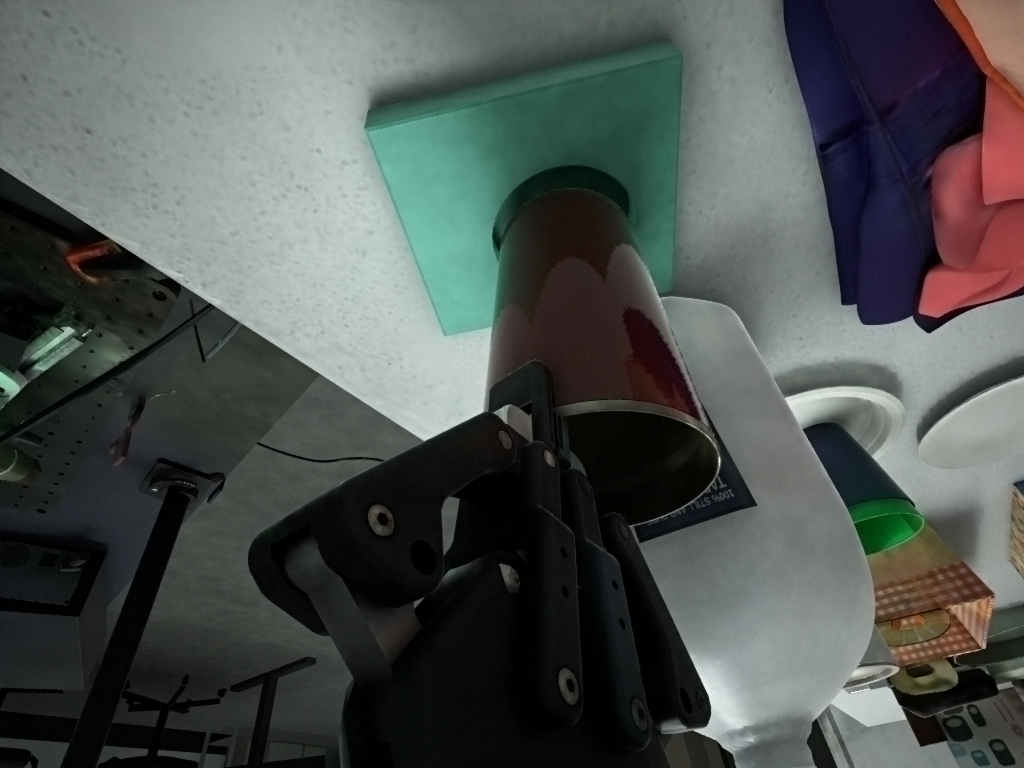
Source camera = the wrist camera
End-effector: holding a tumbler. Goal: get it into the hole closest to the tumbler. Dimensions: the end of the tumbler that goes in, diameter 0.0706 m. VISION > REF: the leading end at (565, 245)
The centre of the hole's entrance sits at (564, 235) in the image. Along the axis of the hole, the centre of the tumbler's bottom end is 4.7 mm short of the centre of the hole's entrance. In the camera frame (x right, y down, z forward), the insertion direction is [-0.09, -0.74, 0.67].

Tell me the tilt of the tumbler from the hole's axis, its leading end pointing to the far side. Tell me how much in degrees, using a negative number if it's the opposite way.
-1

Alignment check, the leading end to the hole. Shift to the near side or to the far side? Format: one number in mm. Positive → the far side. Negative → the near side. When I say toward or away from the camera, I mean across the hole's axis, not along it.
-3.3

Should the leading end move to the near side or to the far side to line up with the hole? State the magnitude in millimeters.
near side, 3.3 mm

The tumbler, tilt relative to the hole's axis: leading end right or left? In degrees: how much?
right, 5 degrees

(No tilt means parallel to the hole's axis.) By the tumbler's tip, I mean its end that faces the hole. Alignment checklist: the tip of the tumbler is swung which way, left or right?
right
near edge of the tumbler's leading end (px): (549, 189)
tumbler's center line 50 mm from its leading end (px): (574, 310)
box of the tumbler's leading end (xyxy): [500, 186, 630, 295]
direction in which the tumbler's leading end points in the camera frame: [-0.02, -0.77, 0.63]
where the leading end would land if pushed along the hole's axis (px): (564, 240)
